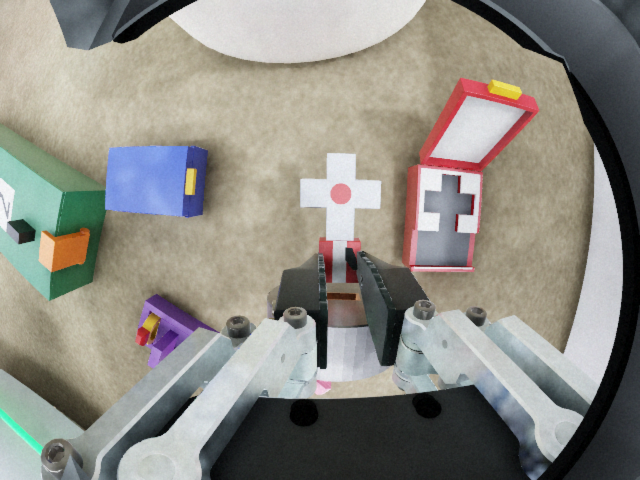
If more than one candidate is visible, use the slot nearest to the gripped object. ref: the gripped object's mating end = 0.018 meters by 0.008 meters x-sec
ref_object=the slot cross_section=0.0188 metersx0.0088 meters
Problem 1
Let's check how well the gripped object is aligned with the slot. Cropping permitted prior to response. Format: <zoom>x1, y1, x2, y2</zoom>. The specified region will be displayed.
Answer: <zoom>210, 110, 420, 320</zoom>
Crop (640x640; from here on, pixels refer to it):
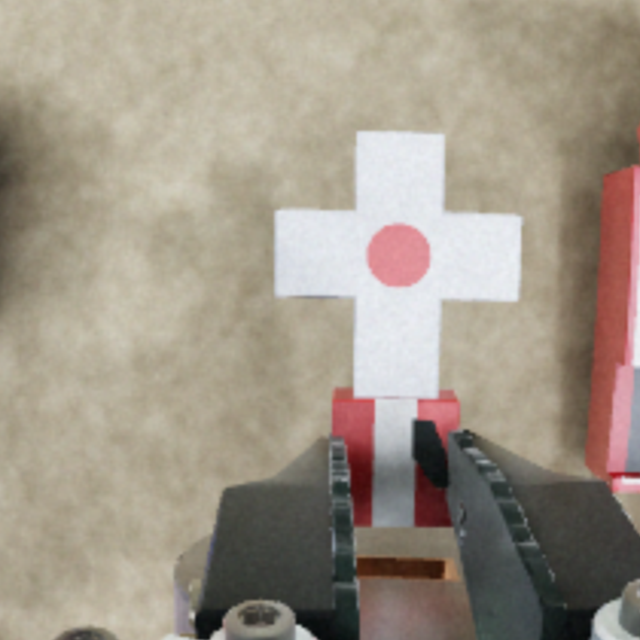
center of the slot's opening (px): (386, 567)
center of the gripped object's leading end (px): (391, 517)
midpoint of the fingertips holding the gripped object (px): (392, 450)
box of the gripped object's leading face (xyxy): [330, 507, 454, 527]
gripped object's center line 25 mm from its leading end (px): (396, 352)
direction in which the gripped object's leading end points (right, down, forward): [-0.01, 0.97, 0.24]
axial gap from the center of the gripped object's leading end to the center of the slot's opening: 8 mm
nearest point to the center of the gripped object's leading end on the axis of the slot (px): (389, 516)
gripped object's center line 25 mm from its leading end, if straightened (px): (399, 350)
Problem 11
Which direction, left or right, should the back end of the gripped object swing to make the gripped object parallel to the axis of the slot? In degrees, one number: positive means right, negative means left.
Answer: +1
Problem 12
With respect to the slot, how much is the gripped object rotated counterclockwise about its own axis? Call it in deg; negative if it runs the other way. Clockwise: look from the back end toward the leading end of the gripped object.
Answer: 0
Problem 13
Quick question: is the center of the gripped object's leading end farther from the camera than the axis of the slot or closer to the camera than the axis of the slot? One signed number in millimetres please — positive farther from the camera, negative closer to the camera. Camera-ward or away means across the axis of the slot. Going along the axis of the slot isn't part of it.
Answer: 0
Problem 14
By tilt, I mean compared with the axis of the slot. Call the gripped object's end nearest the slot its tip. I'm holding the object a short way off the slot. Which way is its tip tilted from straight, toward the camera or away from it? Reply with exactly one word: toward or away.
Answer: away
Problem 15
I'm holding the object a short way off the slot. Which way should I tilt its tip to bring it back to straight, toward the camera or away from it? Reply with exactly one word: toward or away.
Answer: toward
